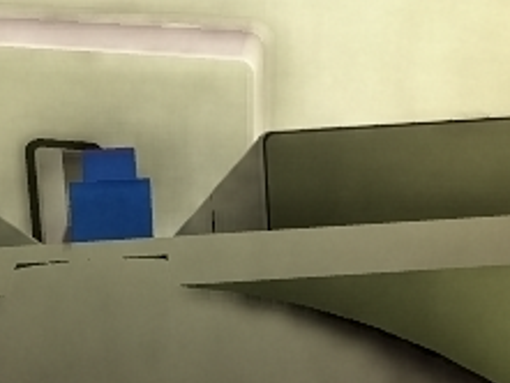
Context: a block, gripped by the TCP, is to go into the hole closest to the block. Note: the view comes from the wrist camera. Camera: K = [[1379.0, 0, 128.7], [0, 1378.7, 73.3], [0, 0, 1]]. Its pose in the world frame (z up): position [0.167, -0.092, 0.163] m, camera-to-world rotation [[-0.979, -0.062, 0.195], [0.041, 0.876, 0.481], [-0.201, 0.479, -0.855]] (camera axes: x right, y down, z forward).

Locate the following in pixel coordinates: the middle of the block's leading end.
[112, 207]
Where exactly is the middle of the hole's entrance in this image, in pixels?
[70, 214]
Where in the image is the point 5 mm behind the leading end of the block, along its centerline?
[113, 230]
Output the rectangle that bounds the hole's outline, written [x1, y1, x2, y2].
[37, 150, 101, 275]
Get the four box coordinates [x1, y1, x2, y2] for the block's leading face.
[82, 146, 140, 266]
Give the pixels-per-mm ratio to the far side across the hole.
6.0
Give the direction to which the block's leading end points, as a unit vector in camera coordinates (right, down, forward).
[-0.04, -0.47, 0.88]
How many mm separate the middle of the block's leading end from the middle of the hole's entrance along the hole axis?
5 mm
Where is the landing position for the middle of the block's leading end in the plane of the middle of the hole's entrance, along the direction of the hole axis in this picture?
[119, 187]
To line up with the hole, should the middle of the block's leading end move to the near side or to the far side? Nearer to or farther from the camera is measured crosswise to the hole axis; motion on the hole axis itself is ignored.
far side
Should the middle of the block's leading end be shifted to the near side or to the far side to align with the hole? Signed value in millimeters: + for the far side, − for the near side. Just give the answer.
7
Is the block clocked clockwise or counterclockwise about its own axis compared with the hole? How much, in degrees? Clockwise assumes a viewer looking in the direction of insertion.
0.3 degrees counterclockwise
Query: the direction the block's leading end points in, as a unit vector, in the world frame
[0.24, 0.01, -0.97]
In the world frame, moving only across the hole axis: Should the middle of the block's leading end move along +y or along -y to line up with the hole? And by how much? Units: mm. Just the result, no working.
5 mm +y
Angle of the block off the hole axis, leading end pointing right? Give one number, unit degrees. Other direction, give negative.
-12.7
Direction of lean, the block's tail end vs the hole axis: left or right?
right
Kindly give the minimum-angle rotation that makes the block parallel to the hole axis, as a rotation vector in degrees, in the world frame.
[0, 14, 0]
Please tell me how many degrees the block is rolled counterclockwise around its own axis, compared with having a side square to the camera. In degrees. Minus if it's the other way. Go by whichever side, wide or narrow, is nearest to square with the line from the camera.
0.7
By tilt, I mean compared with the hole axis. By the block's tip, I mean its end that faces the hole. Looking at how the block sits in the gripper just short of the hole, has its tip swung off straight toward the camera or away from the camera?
Its tip has swung 5.4° away from the camera.
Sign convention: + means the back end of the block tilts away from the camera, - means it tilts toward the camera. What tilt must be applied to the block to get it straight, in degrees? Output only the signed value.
+5.4
